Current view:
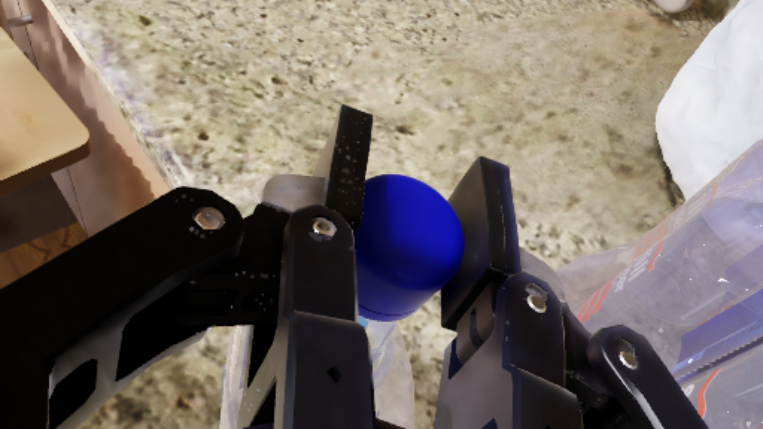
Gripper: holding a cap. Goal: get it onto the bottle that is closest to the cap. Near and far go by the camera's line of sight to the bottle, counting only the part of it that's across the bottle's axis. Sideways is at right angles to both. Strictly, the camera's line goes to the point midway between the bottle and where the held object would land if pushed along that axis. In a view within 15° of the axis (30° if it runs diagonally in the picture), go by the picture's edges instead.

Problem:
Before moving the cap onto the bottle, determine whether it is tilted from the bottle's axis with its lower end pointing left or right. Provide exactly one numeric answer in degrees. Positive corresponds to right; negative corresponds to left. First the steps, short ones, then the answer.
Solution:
Lower end at (375, 265)
20 mm back along its center line: (410, 223)
If it were straight, that would be at (397, 221)
The difference has a component of 12.1 px right
At about 4.64 px/mm, that's 12.1 / 4.64 = 2.6 mm
Its tail end leans asin(2.6 / 20) = 7° that way, so its lower end points left
Final answer: -7

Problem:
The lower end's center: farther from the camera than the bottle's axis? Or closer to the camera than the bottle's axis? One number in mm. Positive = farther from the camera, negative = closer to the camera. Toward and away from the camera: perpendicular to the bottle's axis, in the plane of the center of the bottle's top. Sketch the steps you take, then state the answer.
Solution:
Lower end at (375, 265), bottle at (354, 317)
Gap along the axis ≈ 25.6 mm
Pushed straight on, it lands at (353, 309)
Its miss has a component of 7.1 px farther from the camera
Scale that way ≈ 3.28 px/mm
Offset = 7.1 / 3.28 = 2.2 mm
Final answer: 2.2

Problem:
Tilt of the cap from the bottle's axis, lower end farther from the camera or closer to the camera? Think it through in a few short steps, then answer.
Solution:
If it were straight, the cap would be seen about 32° from end-on
It's seen about 36° from end-on
Its tail end leans 36 - 32 = 4° farther from the camera, so its lower end points closer to the camera
Final answer: closer

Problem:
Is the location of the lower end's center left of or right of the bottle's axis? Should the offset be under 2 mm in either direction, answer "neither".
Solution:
neither
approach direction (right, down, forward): [-0.24, 0.54, 0.80]
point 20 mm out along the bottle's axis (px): (371, 285)
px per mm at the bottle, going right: 3.6
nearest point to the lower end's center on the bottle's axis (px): (376, 274)
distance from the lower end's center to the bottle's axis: 2.4 mm
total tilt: 8°
